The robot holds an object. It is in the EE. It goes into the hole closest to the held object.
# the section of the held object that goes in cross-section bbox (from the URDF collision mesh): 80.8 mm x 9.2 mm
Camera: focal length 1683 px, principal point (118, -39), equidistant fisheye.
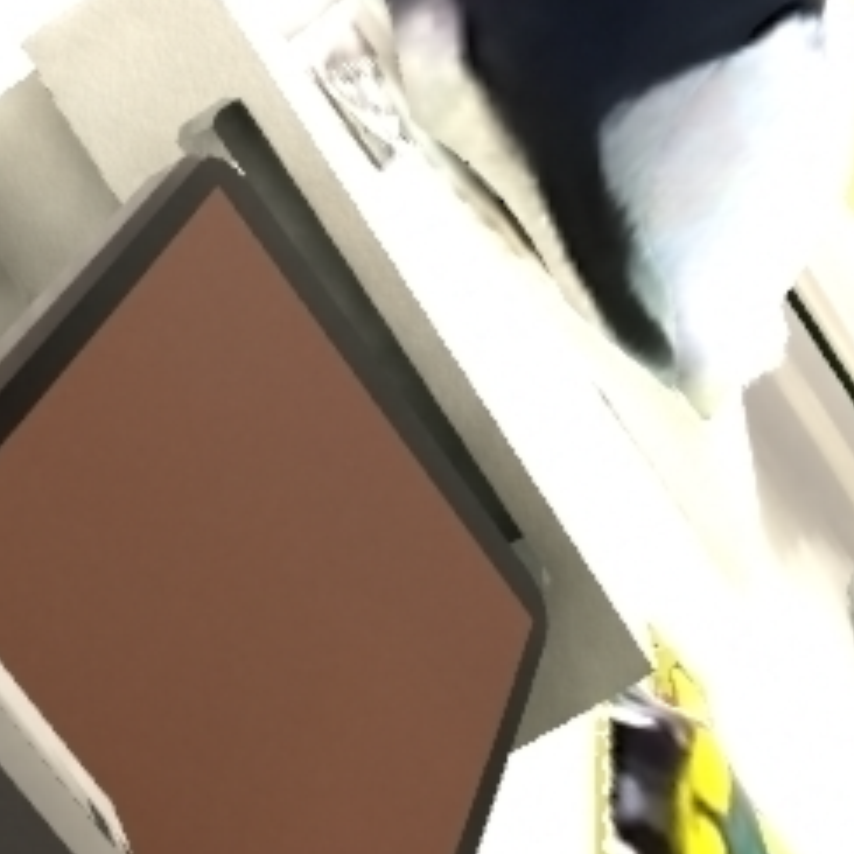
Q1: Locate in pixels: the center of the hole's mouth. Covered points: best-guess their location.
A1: (366, 364)
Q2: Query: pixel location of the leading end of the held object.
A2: (371, 394)
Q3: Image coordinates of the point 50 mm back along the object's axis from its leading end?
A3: (239, 641)
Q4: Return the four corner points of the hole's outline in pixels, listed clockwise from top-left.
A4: (170, 132), (235, 89), (556, 586), (490, 625)
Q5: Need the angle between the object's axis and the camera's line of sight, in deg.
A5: 36 degrees
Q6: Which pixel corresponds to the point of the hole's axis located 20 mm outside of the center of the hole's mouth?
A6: (356, 397)
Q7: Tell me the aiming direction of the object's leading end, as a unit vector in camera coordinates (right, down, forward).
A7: [0.39, -0.31, 0.87]
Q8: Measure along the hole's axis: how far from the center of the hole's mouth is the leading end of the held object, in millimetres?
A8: Unclear from nearly end-on: probably 5 to 29 mm. A side view would settle it.
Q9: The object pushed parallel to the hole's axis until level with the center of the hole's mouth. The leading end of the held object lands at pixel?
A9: (378, 372)
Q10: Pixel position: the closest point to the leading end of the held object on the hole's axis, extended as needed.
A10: (359, 386)
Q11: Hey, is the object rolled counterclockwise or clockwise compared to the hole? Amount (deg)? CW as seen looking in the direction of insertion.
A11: clockwise, 1 degree
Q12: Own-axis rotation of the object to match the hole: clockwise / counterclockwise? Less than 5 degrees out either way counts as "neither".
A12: neither
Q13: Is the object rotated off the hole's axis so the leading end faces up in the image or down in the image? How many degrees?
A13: up, 19 degrees
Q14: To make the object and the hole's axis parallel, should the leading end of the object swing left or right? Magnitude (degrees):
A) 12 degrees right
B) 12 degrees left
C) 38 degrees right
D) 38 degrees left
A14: B
